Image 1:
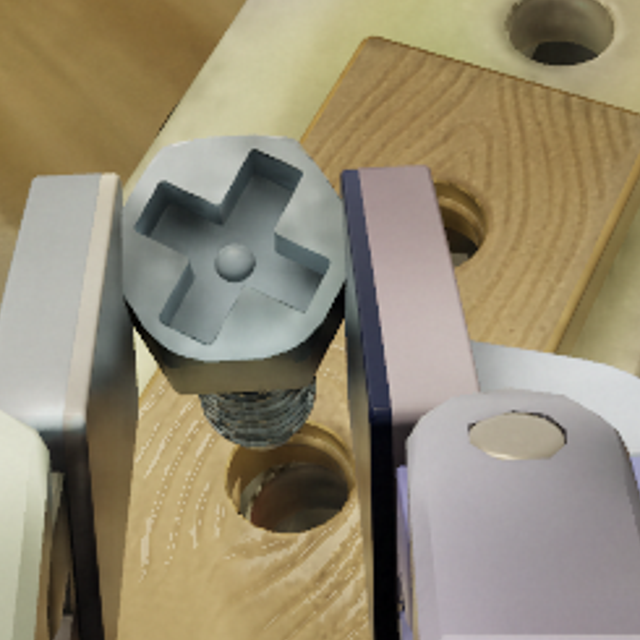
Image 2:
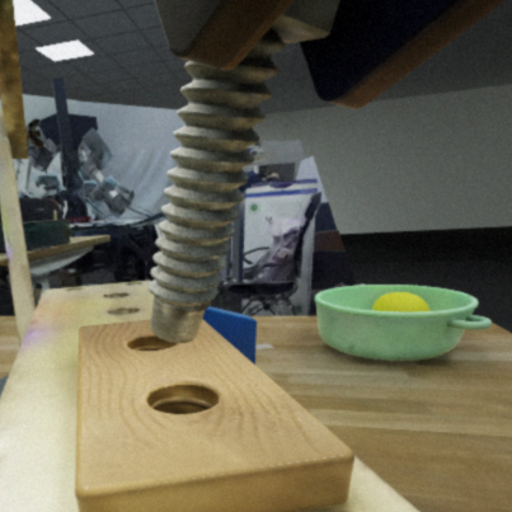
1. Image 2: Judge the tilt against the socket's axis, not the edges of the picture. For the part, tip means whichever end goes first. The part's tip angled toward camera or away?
away

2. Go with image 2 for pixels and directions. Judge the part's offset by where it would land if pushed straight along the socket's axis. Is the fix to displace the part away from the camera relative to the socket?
Yes

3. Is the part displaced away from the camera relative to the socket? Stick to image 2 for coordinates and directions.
No

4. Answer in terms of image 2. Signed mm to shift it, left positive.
-1.3 mm

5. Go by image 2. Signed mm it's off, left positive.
1.3 mm

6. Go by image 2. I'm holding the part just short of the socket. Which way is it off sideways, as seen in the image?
Left.

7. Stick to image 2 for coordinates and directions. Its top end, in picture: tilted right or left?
right

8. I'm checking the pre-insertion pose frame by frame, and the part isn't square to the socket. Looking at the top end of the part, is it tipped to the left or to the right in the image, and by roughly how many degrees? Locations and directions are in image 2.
To the right, about 13.1°

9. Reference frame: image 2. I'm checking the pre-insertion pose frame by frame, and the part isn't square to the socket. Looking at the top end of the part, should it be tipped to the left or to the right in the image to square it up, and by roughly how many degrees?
To the left, about 13.1°
